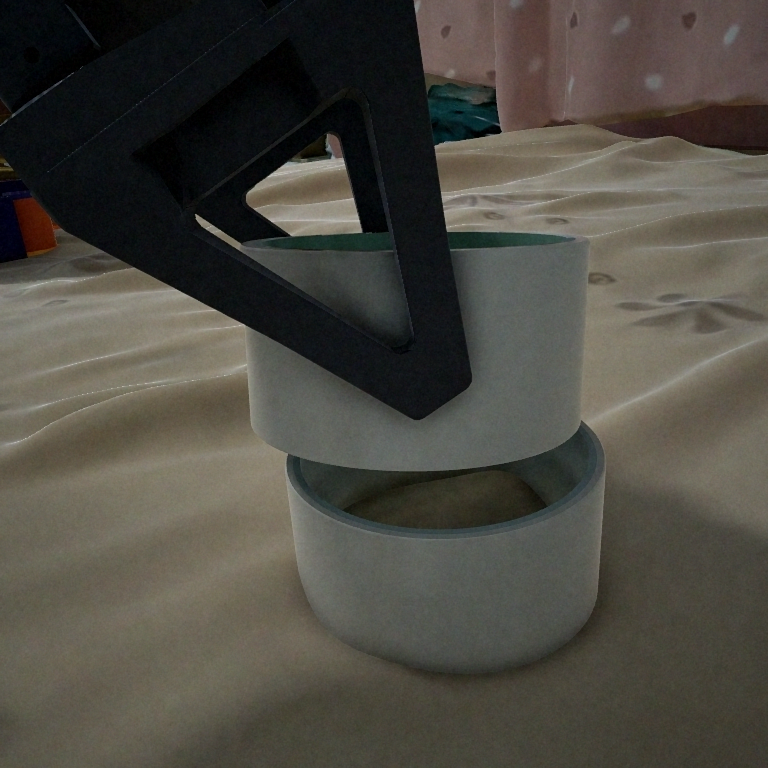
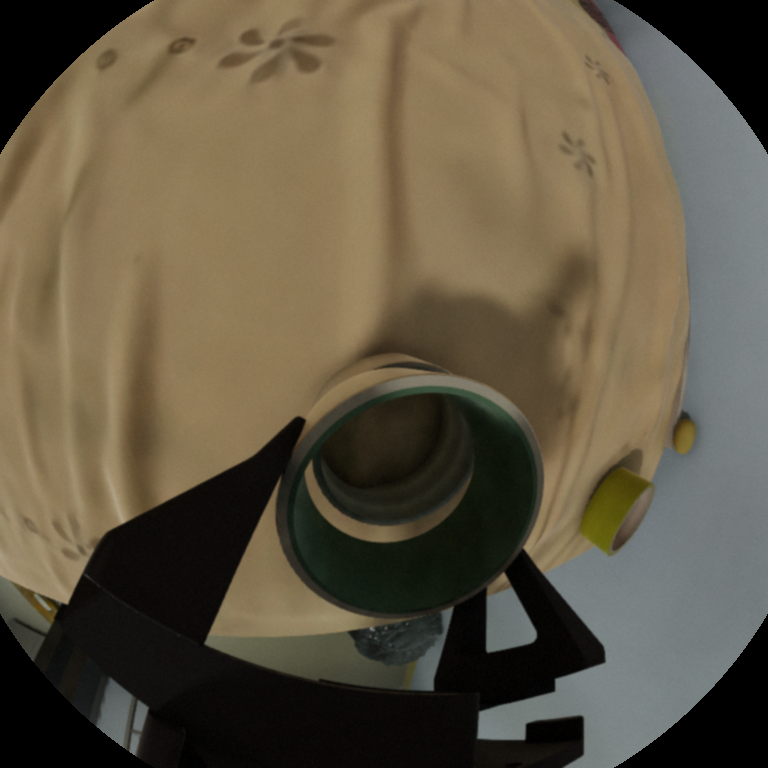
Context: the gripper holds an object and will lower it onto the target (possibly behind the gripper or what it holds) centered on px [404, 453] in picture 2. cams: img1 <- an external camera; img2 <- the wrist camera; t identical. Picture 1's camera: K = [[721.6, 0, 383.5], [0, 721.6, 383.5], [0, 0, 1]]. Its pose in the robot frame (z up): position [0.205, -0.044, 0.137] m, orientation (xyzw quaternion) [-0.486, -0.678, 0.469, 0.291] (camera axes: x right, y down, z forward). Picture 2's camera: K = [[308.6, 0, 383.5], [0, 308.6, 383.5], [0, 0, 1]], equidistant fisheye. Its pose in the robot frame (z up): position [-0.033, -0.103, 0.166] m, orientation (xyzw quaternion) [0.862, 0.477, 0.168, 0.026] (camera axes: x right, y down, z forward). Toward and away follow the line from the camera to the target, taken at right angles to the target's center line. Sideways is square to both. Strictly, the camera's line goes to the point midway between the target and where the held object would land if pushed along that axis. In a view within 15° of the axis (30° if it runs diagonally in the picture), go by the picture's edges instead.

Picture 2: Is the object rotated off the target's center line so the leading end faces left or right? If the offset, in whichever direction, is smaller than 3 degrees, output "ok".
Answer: ok
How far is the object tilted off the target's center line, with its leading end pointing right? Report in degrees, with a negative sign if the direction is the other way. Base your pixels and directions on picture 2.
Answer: 0.4
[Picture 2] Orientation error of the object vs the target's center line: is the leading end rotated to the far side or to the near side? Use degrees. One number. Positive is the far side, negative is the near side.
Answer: 9.0
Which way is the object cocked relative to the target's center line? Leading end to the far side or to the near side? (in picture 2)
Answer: far side
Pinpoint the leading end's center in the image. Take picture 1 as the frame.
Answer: [414, 412]
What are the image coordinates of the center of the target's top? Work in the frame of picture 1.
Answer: [441, 447]
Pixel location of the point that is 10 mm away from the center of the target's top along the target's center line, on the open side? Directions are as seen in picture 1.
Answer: [440, 413]
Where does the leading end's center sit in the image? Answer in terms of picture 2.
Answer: [394, 468]
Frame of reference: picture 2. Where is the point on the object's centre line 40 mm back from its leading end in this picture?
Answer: [420, 511]
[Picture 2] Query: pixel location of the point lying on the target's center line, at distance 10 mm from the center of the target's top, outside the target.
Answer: [412, 462]
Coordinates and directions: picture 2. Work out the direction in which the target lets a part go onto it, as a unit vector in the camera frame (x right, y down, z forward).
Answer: [-0.26, -0.20, 0.94]
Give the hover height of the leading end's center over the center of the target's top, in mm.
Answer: 8.6 mm
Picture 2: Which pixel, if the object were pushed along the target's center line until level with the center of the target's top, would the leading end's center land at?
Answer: [388, 460]
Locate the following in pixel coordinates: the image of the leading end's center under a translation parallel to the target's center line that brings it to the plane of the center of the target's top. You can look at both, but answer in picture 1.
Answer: [415, 441]
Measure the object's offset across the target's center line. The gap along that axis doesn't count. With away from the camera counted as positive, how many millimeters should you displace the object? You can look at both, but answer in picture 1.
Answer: -4.0 mm
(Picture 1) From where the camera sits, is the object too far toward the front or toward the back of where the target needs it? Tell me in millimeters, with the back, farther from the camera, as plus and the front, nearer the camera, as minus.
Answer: +4.0 mm
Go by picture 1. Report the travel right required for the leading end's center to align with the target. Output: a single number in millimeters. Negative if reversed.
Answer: 7.1
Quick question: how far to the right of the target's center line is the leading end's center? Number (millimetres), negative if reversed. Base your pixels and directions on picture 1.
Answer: -7.1
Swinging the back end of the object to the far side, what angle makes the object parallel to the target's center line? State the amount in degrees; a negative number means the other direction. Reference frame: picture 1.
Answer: -8.7
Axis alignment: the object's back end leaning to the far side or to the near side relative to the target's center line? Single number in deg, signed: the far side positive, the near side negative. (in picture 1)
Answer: 8.7
